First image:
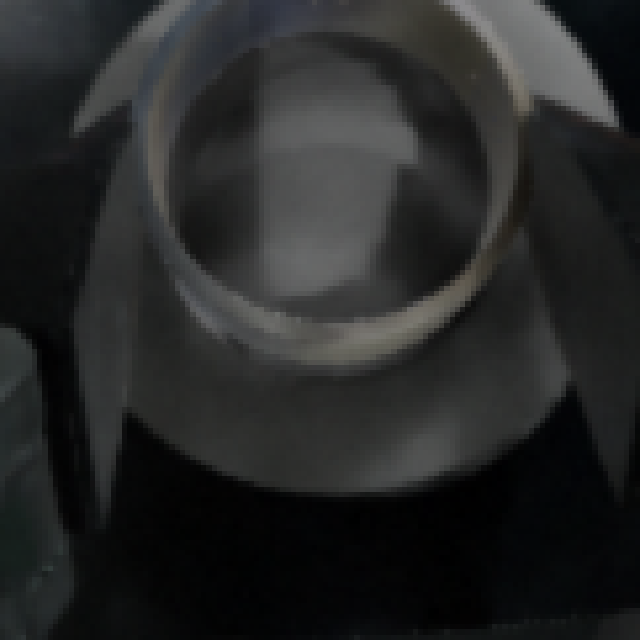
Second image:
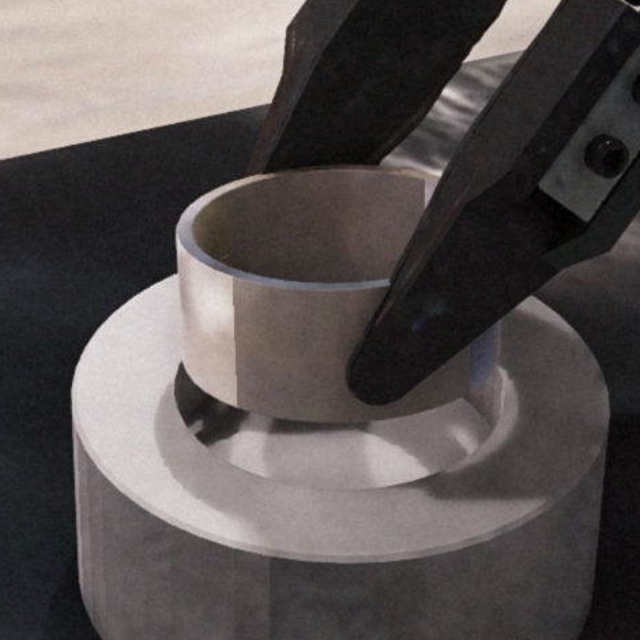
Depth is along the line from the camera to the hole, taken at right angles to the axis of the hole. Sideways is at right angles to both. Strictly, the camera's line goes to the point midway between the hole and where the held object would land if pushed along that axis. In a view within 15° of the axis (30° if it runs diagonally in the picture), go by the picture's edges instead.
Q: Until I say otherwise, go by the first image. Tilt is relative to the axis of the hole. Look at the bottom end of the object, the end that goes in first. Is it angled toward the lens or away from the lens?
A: away
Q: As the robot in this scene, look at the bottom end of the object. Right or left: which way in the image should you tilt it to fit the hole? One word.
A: right
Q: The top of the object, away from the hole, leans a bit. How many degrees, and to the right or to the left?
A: 8° to the right
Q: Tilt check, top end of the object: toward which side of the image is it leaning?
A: Right
